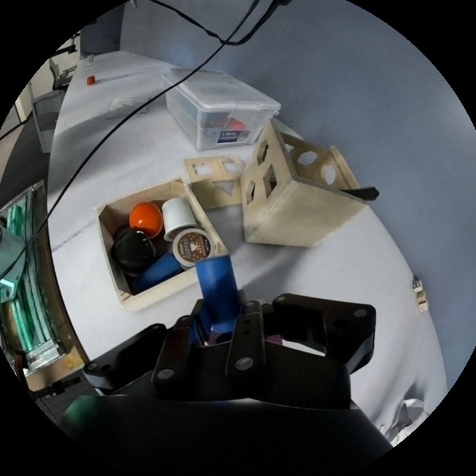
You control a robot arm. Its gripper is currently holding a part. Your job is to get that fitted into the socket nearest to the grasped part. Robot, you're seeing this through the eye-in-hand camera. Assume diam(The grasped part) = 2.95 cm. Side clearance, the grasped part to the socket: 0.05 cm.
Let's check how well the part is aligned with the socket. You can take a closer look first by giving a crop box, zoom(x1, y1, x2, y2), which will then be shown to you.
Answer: zoom(150, 250, 310, 410)
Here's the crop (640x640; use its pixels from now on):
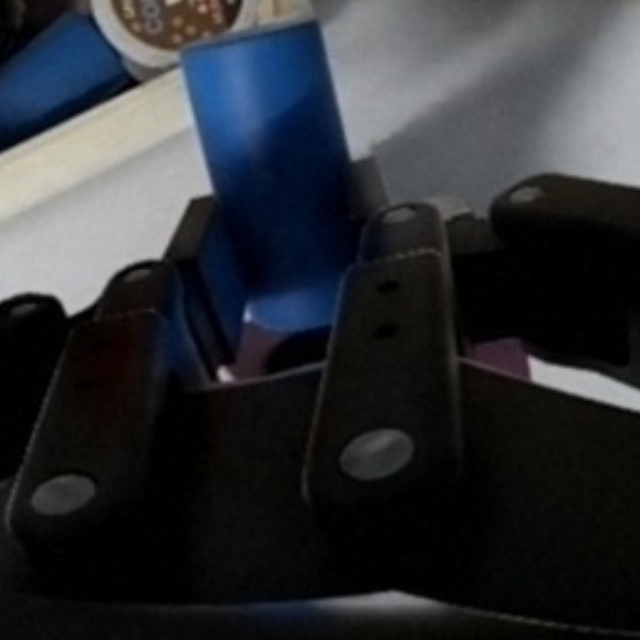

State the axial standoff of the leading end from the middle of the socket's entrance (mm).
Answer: 15.9 mm

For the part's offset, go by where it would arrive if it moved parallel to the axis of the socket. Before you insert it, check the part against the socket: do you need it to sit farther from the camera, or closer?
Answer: Farther

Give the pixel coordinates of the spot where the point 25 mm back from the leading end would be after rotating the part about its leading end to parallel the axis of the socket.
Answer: (286, 194)

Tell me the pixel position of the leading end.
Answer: (314, 298)

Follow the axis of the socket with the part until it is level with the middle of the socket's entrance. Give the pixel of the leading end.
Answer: (331, 358)

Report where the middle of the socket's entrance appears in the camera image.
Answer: (331, 353)

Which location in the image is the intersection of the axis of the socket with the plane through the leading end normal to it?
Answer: (315, 294)

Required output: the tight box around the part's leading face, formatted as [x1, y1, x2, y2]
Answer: [248, 268, 381, 332]

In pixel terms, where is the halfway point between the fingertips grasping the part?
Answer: (295, 222)

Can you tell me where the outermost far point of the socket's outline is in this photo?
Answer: (323, 324)

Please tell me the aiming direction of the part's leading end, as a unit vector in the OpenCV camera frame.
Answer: [0.22, 0.98, -0.01]
